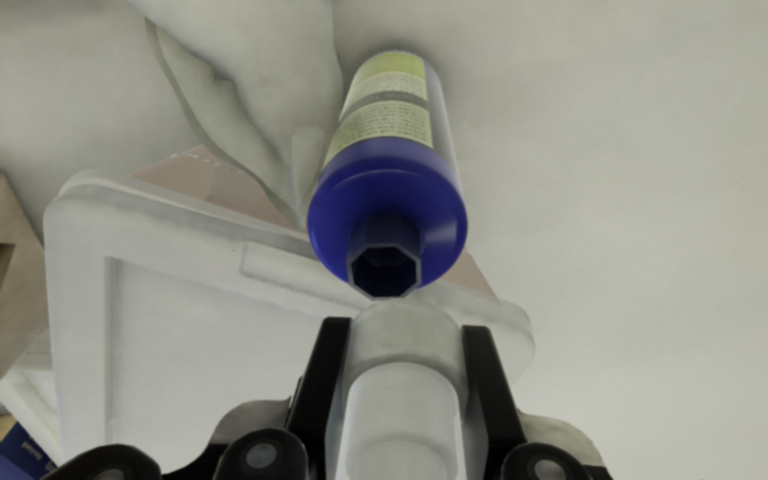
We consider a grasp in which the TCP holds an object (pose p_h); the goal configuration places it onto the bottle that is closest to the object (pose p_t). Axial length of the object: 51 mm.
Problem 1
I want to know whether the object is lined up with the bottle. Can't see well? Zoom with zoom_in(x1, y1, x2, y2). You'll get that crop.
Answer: zoom_in(150, 90, 540, 480)
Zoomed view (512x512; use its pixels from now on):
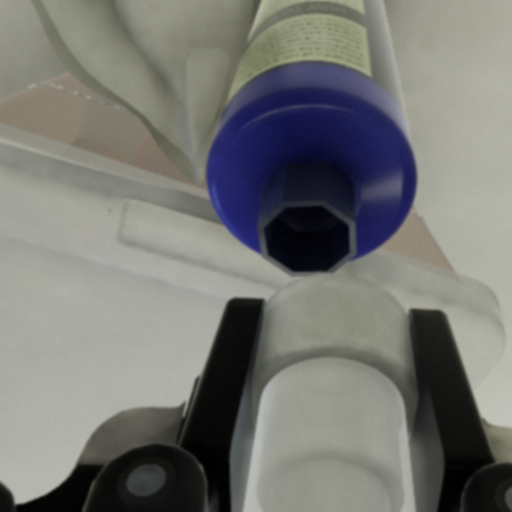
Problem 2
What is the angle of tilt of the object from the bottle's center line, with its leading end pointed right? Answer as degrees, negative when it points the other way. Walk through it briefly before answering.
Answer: Leading end at (333, 335)
30 mm back along its center line: (329, 487)
If it were straight, that would be at (333, 503)
The difference has a component of 4.1 px left
At about 7.36 px/mm, that's 4.1 / 7.36 = 0.6 mm
Its tail end leans asin(0.6 / 30) = 1° that way, so its leading end points right
Final answer: 1
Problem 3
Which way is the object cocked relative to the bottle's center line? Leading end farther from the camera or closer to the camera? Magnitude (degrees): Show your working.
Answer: If it were straight, the object would be seen about 49° from end-on
It's seen about 41° from end-on
Its tail end leans 49 - 41 = 8° closer to the camera, so its leading end points farther from the camera
Final answer: 8° farther
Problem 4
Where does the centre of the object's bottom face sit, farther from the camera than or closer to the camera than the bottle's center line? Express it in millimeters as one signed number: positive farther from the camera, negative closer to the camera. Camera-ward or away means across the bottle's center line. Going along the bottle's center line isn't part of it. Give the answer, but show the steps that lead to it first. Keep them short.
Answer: Leading end at (333, 335), bottle at (307, 240)
Gap along the axis ≈ 24.5 mm
Pushed straight on, it lands at (333, 247)
Its miss has a component of 6.0 px farther from the camera
Scale that way ≈ 3.62 px/mm
Offset = 6.0 / 3.62 = 1.7 mm
Final answer: 1.7
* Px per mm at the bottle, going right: 4.7
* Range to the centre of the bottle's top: 12.5 cm
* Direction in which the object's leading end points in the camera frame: [0.06, -0.47, 0.88]
